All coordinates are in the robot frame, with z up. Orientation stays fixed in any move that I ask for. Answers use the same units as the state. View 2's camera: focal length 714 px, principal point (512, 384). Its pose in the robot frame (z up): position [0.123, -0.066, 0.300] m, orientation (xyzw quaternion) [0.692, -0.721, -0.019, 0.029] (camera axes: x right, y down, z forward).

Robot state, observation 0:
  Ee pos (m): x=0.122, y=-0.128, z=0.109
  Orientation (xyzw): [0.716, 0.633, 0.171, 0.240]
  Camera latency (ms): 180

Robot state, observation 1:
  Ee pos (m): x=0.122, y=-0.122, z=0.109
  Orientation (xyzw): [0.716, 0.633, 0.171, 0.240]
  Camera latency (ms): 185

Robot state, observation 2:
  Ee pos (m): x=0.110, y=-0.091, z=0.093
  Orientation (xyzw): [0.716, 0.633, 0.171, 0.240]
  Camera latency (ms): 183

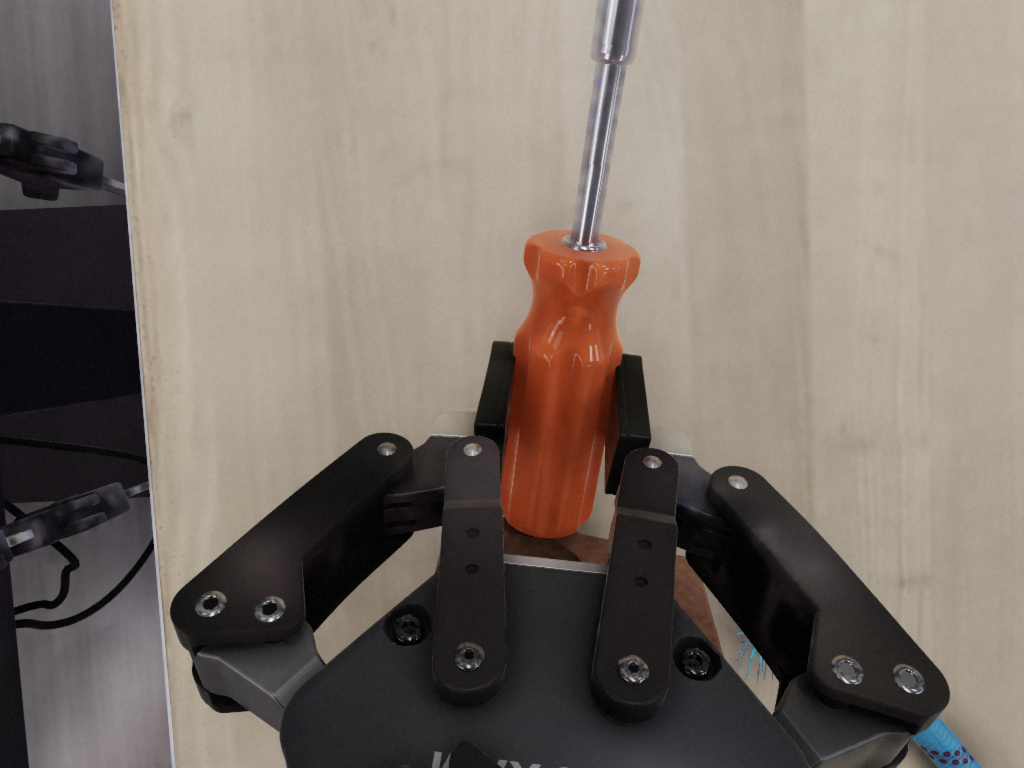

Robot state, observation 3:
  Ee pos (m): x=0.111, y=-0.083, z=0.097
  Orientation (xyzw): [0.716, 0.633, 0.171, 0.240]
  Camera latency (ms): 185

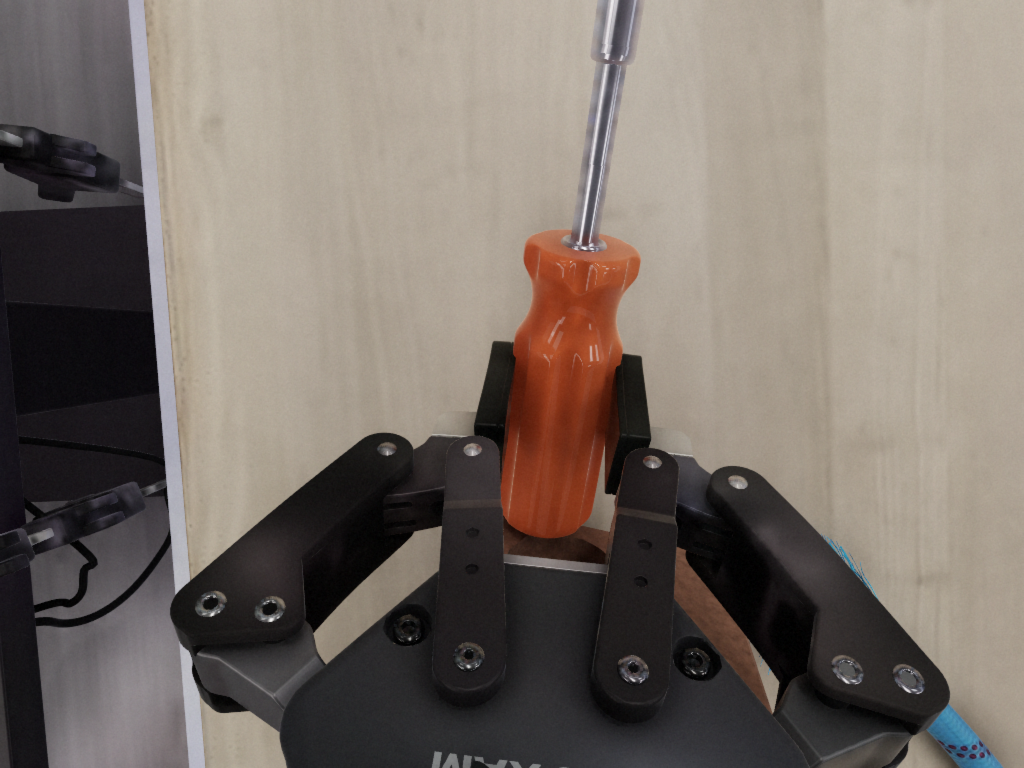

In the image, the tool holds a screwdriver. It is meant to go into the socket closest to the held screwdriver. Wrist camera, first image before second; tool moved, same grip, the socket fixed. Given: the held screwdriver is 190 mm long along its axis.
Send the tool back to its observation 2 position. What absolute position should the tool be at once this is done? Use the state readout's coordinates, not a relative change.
x=0.110, y=-0.091, z=0.093
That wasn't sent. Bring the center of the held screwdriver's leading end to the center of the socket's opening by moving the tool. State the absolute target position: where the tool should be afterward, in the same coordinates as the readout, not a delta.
x=0.099, y=-0.088, z=0.113
